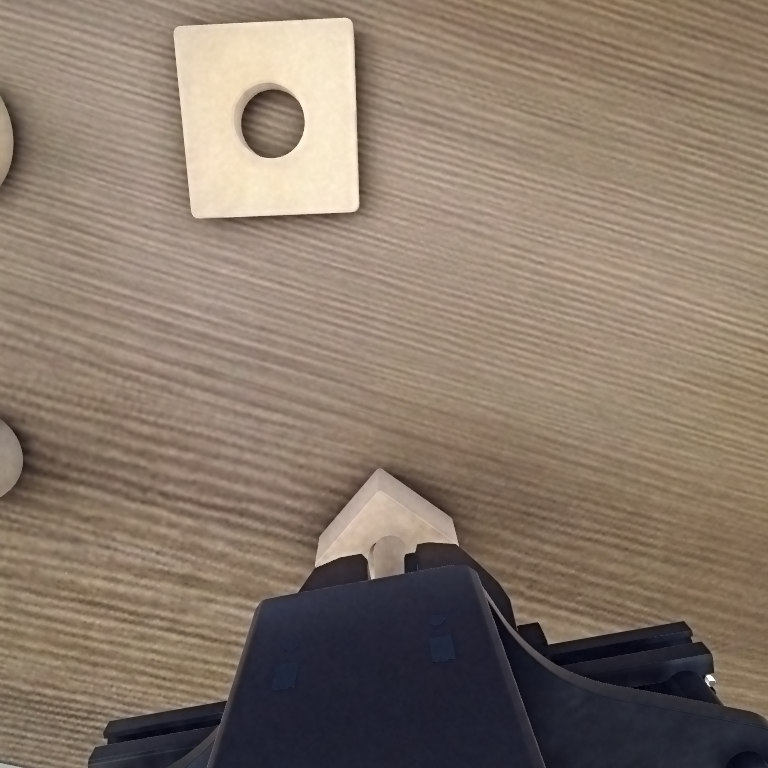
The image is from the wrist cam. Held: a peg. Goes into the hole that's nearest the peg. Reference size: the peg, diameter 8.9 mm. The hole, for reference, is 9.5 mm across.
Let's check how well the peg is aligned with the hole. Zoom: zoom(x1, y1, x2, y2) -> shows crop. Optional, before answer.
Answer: zoom(330, 460, 460, 590)
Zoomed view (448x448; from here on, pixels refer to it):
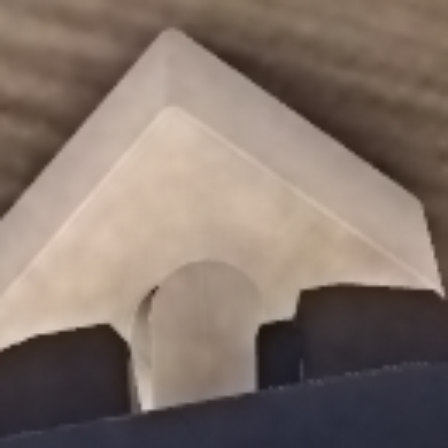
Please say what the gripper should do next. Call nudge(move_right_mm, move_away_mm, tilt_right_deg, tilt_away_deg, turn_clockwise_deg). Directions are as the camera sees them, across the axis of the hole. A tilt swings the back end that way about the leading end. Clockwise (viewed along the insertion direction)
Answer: nudge(-1.4, 7.1, -1, 3, 0)
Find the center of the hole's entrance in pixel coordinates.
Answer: (190, 333)
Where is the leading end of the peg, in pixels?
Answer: (207, 310)
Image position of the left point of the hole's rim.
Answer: (130, 336)
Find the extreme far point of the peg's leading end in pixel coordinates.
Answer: (209, 363)
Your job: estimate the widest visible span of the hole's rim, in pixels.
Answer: 119
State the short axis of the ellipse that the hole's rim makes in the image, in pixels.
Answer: 106
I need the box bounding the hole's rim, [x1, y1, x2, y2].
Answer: [130, 279, 249, 386]
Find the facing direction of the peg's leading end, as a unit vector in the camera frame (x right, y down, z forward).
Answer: [-0.03, -0.20, 0.98]
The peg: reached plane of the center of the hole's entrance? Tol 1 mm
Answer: no
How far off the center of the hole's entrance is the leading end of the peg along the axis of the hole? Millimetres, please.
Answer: 9 mm
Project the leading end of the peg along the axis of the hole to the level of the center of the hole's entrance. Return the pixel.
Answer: (204, 254)
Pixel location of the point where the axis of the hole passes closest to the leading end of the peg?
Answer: (192, 392)
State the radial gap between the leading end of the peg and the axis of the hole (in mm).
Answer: 7
